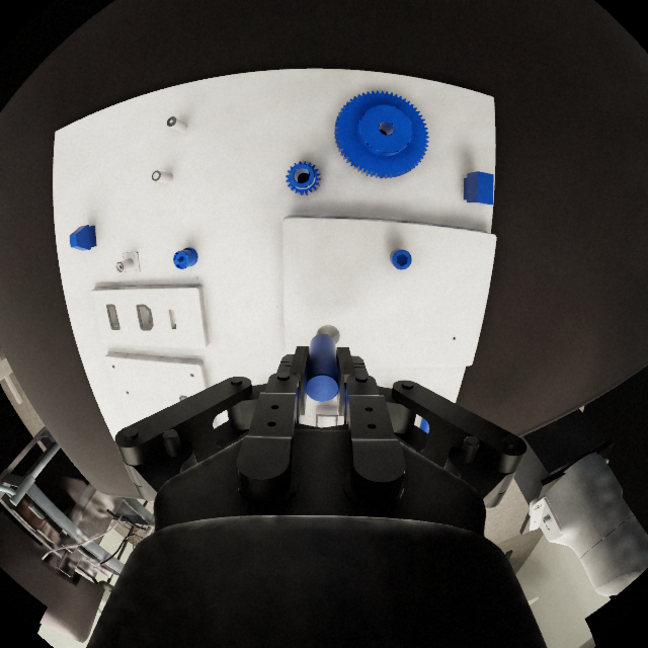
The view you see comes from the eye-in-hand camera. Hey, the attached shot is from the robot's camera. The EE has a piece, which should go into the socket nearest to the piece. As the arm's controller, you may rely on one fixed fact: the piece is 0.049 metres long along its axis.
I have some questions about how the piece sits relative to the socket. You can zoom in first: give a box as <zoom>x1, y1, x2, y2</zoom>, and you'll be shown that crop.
<zoom>280, 290, 390, 400</zoom>
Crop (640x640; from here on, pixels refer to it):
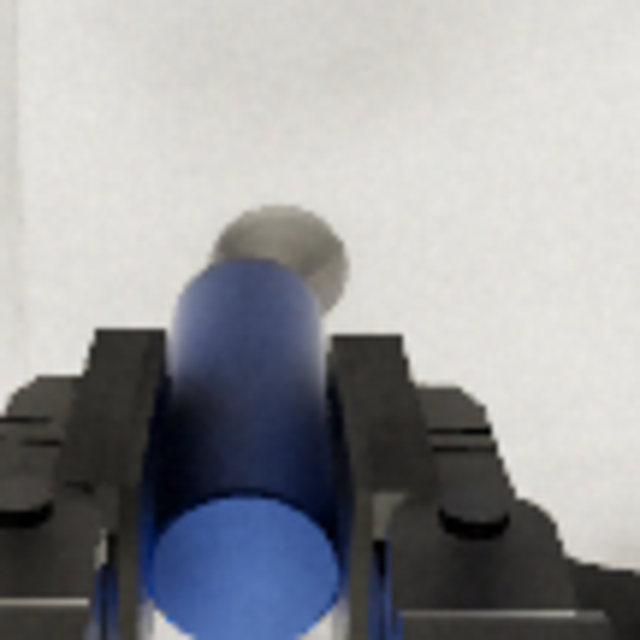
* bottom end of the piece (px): [247, 323]
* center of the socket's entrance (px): [278, 269]
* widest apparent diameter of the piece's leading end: 151 px
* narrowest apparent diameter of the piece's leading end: 135 px
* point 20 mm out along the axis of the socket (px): [279, 343]
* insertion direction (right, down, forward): [0.01, -0.37, 0.93]
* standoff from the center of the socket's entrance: 24.2 mm
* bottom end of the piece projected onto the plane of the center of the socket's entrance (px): [250, 234]
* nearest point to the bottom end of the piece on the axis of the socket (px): [279, 360]

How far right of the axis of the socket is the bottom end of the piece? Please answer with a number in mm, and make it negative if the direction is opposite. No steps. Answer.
-3.5

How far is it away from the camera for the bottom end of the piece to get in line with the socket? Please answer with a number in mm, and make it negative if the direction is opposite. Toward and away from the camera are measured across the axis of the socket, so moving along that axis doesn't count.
4.6

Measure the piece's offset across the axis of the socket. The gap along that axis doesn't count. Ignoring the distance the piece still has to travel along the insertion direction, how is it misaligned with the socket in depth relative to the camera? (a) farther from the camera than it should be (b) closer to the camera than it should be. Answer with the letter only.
b
